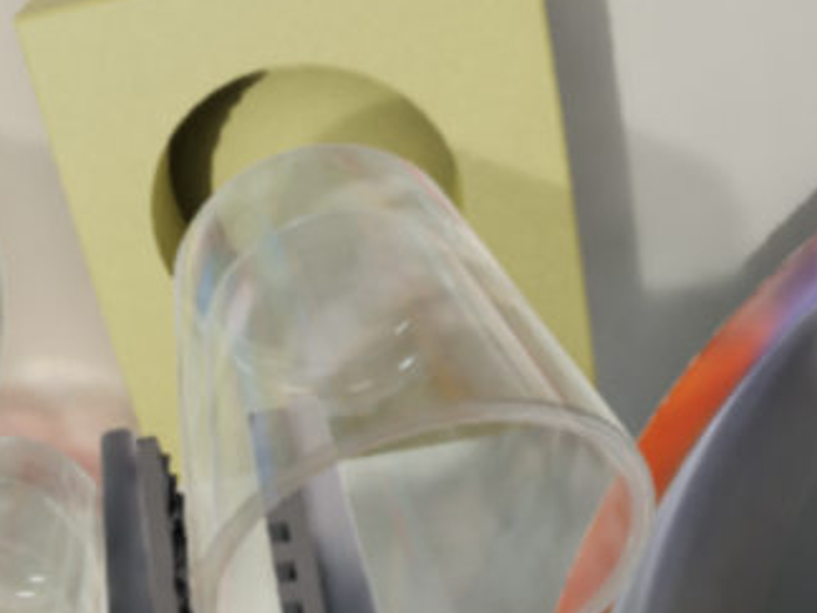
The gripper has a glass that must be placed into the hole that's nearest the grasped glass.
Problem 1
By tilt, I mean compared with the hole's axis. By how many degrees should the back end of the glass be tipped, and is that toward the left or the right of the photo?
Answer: 15°, toward the left.
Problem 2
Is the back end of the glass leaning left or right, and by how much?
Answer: Right, 15°
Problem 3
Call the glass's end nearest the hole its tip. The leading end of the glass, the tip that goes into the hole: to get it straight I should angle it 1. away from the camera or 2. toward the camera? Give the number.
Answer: 1
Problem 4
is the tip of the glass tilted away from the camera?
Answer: no
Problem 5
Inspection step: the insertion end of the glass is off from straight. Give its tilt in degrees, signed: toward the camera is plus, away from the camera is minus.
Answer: 11°
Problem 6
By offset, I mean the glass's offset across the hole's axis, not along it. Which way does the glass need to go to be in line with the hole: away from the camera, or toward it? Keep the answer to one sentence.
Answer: It needs to go toward the camera.
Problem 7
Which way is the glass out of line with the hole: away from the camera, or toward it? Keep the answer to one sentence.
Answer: It is out of line away from the camera.
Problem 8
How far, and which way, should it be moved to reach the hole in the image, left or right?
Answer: 1.5 mm left
